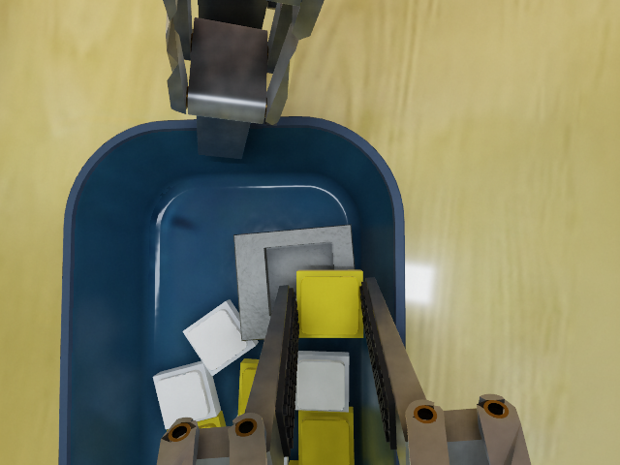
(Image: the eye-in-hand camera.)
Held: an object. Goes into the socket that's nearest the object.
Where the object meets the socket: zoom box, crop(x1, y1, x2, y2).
crop(220, 170, 470, 420)
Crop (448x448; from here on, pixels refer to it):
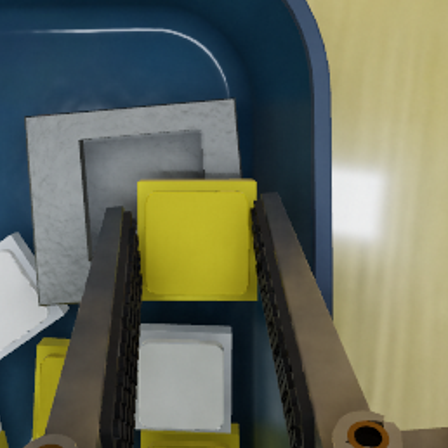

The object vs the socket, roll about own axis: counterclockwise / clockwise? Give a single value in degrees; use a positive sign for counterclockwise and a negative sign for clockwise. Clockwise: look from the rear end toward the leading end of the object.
-5

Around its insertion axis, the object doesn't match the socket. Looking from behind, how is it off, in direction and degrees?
Clockwise by 5°

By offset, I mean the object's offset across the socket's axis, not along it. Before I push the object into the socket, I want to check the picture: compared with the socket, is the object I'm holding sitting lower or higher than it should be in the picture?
lower
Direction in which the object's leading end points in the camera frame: [0.05, 0.04, 1.00]
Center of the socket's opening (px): [144, 195]
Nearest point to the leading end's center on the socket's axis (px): [140, 198]
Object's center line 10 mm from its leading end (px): [196, 241]

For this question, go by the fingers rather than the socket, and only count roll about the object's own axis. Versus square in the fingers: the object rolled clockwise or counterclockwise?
Clockwise
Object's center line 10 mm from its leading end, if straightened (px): [196, 240]

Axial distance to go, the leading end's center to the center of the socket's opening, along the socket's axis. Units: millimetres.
Unclear from nearly end-on: roughly 10 to 32 mm. A look from the side would settle it.
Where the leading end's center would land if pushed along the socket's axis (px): [197, 230]
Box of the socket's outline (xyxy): [78, 128, 211, 261]
